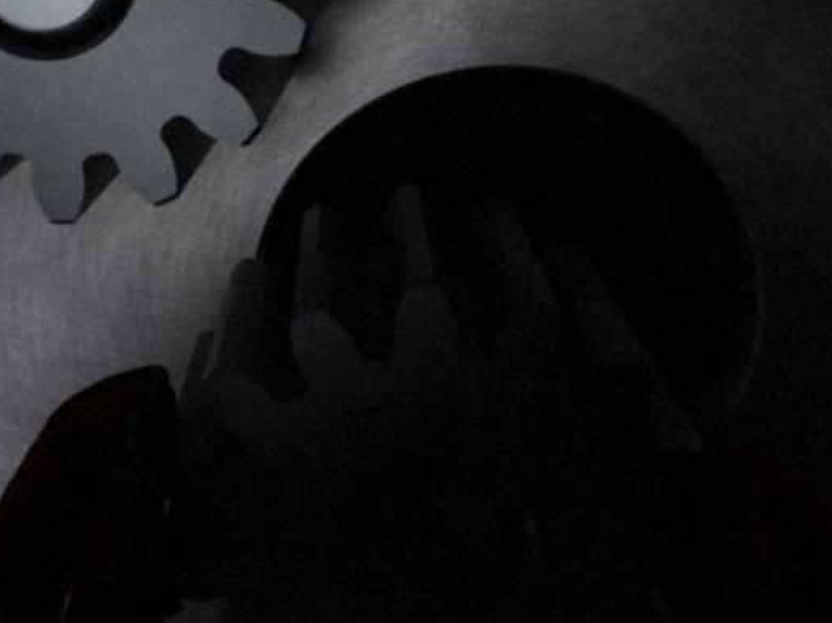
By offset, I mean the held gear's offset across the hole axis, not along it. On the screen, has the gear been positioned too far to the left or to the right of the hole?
It has been positioned too far to the left.

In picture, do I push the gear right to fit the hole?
Yes

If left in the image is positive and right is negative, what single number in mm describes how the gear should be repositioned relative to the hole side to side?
-9 mm

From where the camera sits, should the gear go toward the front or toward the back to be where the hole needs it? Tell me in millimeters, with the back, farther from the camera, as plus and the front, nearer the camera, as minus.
-4 mm

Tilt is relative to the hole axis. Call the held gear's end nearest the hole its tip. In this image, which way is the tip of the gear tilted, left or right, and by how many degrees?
Left, 4 degrees
